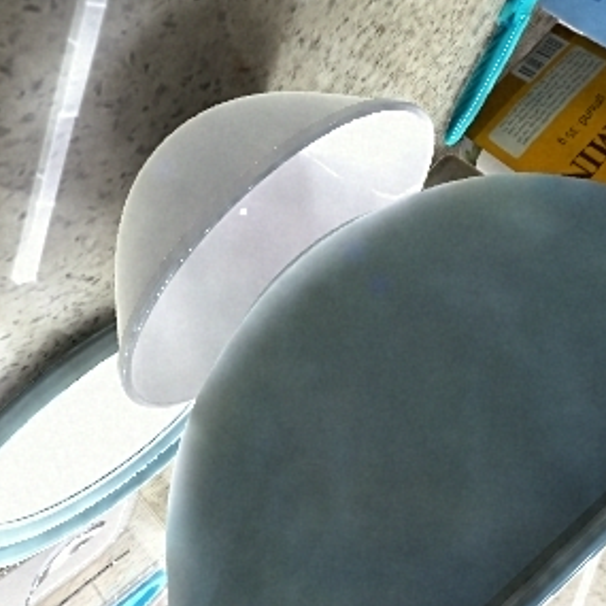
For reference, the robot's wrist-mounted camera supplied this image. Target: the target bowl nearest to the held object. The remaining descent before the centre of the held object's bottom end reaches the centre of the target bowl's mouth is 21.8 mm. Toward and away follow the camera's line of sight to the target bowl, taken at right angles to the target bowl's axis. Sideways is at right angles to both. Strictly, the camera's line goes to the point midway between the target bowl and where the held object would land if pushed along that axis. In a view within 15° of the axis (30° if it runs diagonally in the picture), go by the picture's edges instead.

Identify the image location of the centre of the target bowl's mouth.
(295, 267)

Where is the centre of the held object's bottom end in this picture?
(341, 307)

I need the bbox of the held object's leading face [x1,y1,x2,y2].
[223, 200, 441, 400]

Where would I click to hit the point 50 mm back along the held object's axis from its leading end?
(456, 442)

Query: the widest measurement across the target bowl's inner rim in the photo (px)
386 px

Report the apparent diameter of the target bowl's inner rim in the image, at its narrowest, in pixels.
138 px

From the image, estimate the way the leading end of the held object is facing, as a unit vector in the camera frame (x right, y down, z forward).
[-0.57, -0.60, 0.57]

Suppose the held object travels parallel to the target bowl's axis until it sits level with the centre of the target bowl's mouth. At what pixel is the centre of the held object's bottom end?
(294, 260)

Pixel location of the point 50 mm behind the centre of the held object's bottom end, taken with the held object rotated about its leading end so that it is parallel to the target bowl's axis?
(468, 434)

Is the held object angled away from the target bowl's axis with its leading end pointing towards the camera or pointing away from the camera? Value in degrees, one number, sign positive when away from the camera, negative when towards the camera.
11

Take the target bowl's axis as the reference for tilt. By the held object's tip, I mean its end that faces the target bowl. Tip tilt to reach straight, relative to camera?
11° toward the camera.

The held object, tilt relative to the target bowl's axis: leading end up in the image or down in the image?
Up

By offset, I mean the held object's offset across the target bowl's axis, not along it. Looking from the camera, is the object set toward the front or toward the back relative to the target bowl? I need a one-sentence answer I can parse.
It is set toward the front.

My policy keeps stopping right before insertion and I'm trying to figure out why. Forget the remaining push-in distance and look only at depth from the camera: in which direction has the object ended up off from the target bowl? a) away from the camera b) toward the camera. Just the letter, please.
b

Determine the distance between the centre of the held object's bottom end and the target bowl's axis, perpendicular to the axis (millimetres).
5.1 mm
